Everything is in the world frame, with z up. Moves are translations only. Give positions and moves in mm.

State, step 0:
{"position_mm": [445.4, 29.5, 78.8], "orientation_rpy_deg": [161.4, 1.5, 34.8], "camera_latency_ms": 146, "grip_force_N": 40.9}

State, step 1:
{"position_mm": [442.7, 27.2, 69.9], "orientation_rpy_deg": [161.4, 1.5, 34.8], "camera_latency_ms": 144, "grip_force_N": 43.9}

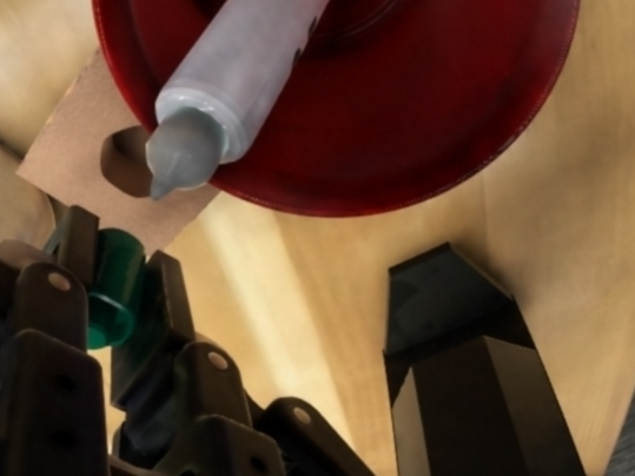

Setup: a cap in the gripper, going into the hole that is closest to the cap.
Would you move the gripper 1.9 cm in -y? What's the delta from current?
[0.0, -19.0, 0.0]
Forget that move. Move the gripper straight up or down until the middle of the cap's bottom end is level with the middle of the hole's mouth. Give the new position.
[442.7, 27.2, 40.9]
